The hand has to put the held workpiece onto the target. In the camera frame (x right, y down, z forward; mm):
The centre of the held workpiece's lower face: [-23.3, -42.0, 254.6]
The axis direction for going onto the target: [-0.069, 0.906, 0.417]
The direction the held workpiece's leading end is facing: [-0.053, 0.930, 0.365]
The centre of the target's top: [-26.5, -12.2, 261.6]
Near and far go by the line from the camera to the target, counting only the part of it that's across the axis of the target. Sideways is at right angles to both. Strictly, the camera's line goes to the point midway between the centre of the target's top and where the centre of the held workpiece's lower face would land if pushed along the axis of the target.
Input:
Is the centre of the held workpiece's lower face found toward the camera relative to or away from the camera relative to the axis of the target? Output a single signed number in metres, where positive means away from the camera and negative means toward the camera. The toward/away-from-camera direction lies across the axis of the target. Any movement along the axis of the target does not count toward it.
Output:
0.0060
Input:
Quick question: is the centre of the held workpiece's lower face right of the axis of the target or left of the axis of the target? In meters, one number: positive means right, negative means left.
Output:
0.0015
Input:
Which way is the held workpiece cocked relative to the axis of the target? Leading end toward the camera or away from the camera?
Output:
Toward
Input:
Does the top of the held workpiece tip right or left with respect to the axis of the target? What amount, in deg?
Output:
1° left
